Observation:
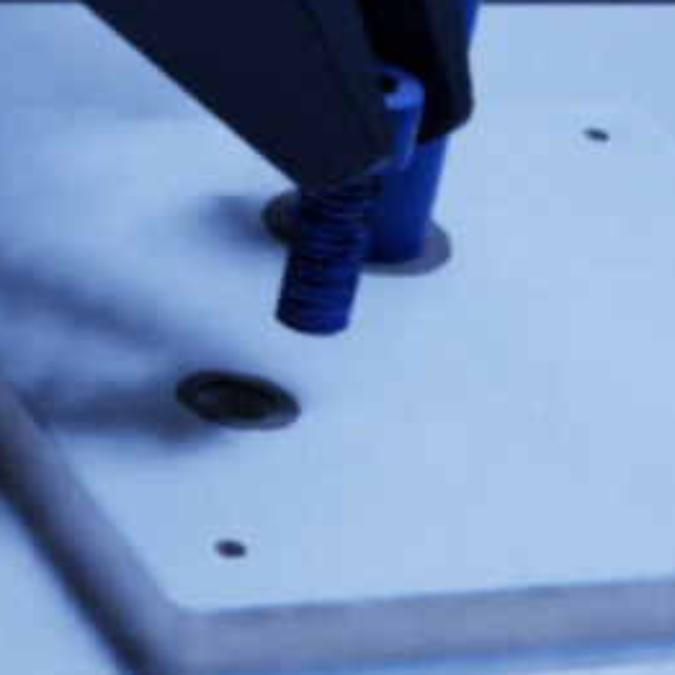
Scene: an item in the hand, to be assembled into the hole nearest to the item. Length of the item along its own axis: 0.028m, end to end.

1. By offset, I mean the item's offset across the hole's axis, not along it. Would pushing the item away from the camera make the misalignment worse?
Yes
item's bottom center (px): [311, 320]
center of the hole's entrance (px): [238, 400]
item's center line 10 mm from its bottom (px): [330, 236]
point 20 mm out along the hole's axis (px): [273, 232]
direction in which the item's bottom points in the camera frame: [-0.23, 0.89, 0.39]
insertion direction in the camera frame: [-0.22, 0.89, 0.39]
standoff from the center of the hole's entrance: 8.6 mm
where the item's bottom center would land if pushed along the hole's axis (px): [295, 391]
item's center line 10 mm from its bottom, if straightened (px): [329, 236]
